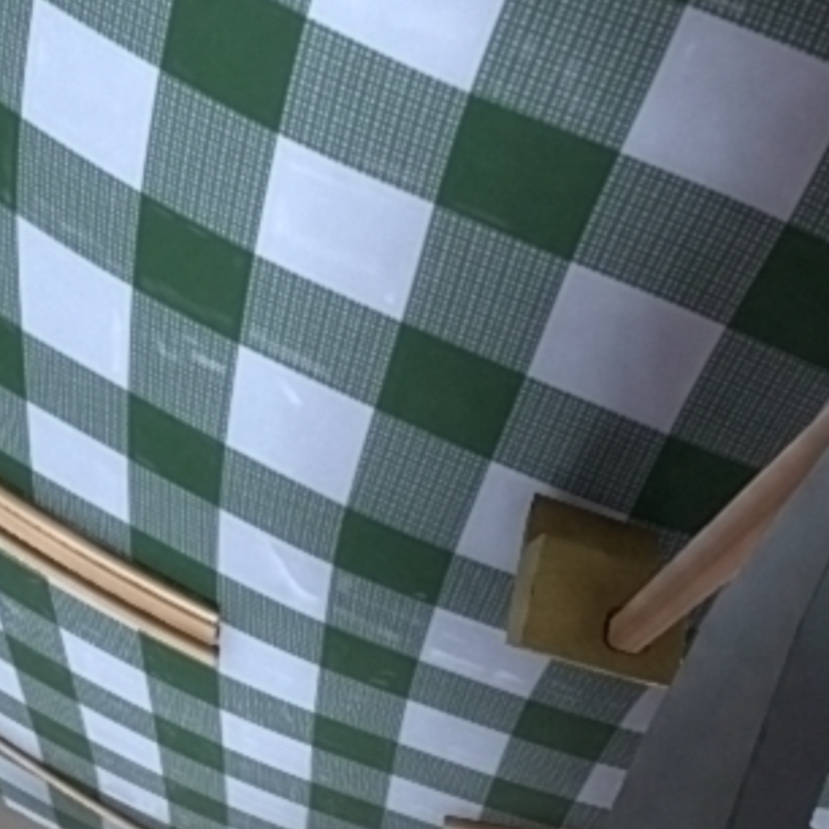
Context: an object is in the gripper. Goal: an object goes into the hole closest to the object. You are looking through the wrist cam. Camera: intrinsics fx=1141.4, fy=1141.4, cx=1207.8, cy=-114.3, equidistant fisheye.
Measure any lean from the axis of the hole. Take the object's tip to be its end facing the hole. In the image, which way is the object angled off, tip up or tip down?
Tip down

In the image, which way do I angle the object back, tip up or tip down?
Tip up

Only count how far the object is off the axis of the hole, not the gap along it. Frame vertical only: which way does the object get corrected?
Toward the top

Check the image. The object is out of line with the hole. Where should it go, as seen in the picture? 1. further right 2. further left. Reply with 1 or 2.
1

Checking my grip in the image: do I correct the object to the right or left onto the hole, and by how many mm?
Right, 1.2 mm

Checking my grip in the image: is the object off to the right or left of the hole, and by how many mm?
Left, 1.2 mm
